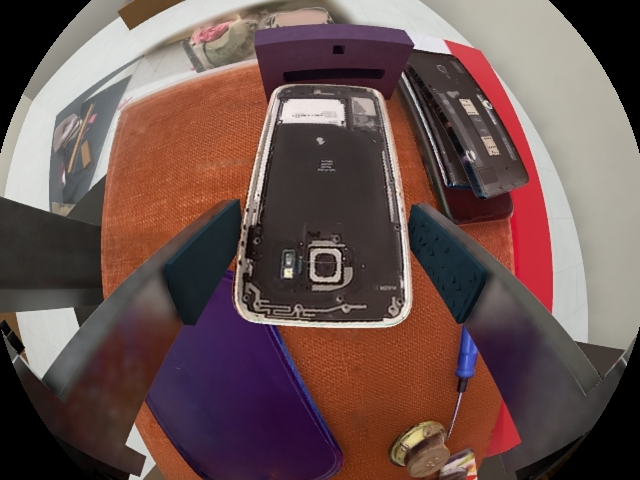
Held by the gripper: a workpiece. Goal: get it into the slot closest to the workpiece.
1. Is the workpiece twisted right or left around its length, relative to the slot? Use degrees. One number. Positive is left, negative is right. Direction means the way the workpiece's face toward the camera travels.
1
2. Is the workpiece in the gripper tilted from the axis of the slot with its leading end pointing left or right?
Right
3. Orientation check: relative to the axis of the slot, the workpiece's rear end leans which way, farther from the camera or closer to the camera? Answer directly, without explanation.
Closer
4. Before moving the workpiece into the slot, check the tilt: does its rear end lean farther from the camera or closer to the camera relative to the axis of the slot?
Closer
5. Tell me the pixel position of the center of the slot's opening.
(335, 73)
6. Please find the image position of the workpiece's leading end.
(328, 89)
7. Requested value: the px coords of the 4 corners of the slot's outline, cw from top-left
(282, 72), (385, 69), (382, 79), (283, 82)
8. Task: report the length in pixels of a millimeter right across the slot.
1.4
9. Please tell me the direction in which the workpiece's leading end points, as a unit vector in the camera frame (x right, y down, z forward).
[0.03, -0.95, 0.32]
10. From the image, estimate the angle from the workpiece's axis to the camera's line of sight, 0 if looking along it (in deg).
33°
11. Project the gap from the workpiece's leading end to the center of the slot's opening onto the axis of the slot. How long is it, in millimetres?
16 mm
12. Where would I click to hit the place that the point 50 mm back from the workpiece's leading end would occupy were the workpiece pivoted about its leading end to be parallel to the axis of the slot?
(342, 149)
